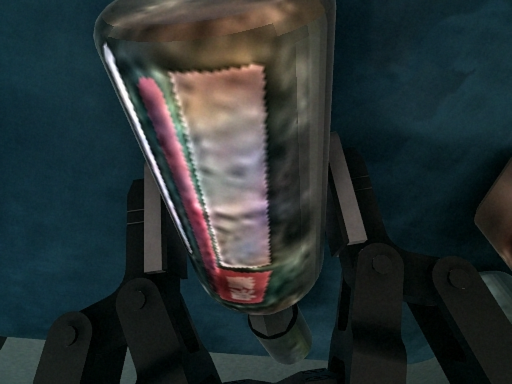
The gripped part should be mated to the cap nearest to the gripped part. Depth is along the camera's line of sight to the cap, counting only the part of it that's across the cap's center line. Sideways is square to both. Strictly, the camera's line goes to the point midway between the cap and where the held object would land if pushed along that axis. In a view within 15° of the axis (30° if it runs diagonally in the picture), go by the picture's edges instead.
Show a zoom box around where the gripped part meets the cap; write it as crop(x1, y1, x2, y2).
crop(160, 204, 340, 384)
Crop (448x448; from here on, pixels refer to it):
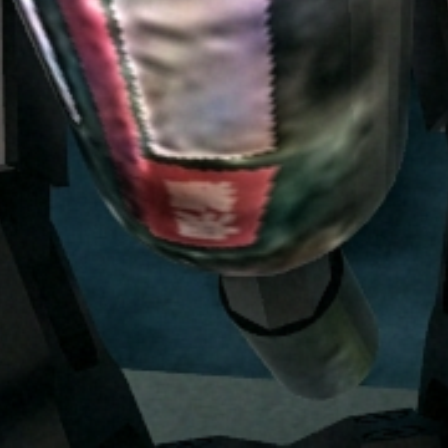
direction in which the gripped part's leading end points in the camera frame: [0.11, 0.71, 0.69]
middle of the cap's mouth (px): (279, 271)
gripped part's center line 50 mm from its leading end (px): (249, 131)
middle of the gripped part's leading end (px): (275, 273)

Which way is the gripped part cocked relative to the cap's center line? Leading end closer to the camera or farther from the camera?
farther

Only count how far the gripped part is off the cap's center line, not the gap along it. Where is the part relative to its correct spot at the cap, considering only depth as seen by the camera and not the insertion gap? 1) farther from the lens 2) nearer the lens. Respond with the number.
2

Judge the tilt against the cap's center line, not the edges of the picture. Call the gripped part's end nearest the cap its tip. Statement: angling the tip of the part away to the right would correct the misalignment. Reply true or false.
true

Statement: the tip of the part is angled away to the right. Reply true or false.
false
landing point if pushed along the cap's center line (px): (283, 286)
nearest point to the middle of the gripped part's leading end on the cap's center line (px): (271, 258)
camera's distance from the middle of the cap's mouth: 18.2 cm
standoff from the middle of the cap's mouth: 6 mm
